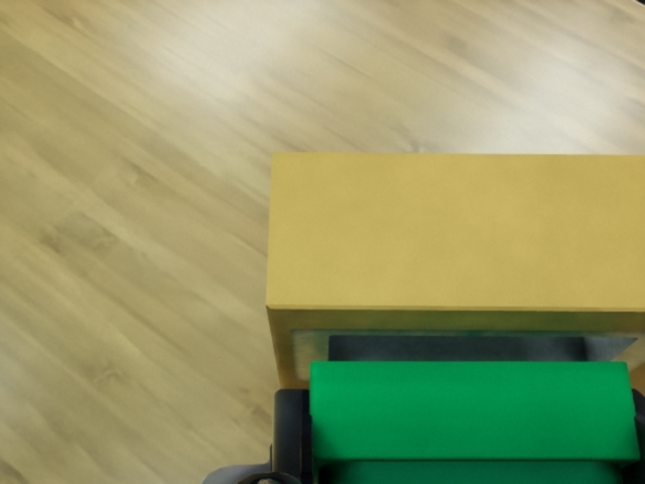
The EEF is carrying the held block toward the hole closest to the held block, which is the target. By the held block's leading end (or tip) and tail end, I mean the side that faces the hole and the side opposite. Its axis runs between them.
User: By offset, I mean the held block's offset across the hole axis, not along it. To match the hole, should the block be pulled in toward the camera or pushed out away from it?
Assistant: Pushed out

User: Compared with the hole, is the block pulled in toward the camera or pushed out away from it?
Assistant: Pulled in

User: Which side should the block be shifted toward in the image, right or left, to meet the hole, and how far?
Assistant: Right, 3 mm
